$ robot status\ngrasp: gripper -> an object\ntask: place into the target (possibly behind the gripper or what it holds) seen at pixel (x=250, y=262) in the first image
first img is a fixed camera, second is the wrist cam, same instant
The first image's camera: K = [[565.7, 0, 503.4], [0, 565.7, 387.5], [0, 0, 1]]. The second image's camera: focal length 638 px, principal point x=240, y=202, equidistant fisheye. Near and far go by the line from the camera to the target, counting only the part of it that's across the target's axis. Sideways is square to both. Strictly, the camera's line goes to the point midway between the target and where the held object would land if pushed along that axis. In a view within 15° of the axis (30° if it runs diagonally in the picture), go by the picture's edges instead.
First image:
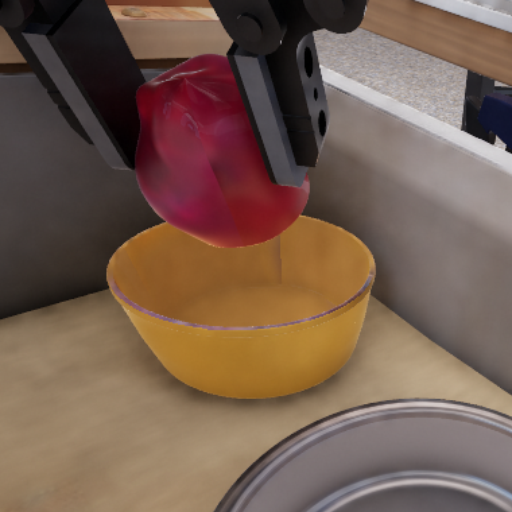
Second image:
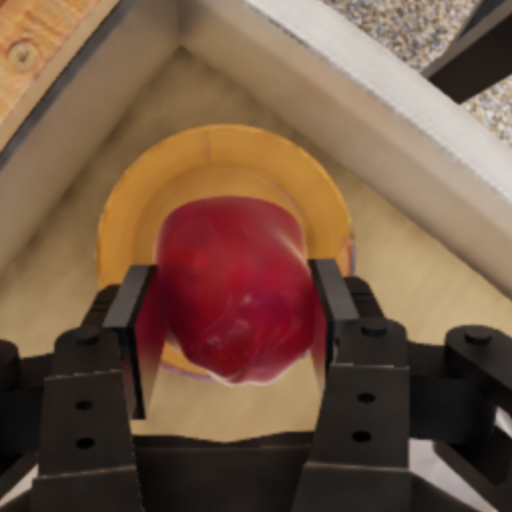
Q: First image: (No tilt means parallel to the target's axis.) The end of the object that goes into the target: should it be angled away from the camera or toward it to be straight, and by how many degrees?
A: Toward the camera, 31°
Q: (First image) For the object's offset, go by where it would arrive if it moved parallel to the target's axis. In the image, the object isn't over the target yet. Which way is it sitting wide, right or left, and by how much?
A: Left, 1.0 mm
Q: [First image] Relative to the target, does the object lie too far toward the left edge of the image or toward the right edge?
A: It lies too far toward the left edge.
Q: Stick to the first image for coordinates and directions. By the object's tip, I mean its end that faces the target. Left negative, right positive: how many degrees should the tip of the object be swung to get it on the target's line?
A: -9°
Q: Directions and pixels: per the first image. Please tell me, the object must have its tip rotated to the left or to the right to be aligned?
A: To the left.
